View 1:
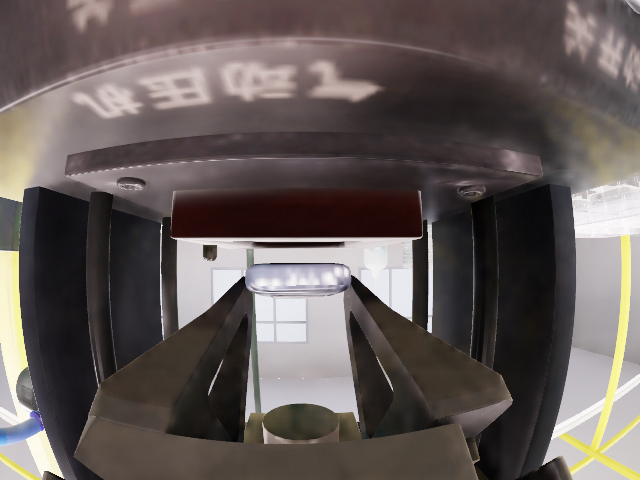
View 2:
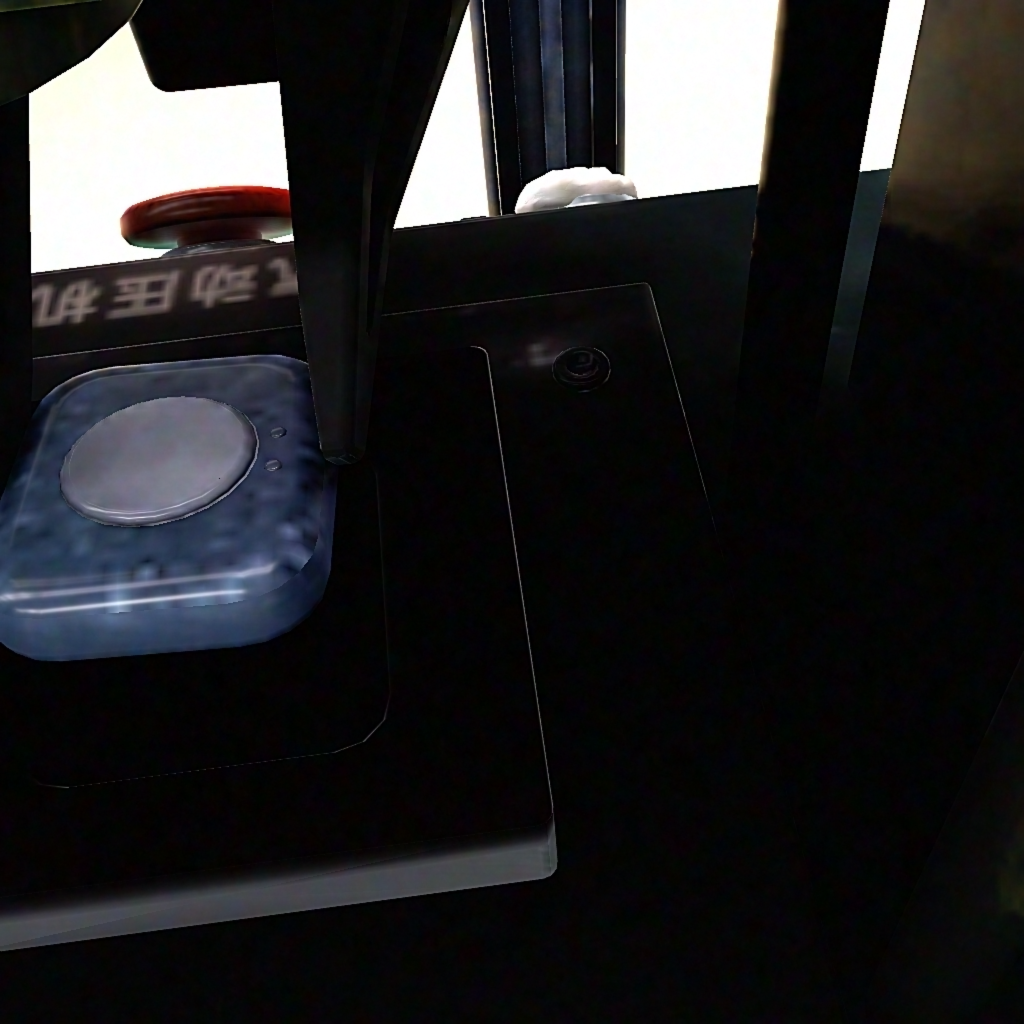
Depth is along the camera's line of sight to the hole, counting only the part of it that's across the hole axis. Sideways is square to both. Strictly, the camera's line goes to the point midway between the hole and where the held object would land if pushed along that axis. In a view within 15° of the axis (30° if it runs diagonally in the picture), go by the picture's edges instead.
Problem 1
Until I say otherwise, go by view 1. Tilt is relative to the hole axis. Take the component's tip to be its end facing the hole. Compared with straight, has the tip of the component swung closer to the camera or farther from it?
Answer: farther
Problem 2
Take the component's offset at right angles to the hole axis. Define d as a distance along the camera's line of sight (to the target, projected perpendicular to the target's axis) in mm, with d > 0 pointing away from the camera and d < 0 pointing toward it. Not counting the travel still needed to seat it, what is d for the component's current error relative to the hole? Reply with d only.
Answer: -2.3
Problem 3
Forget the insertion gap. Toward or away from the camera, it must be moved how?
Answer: Away from the camera
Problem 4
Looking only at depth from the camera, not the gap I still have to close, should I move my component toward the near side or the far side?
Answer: Toward the far side.
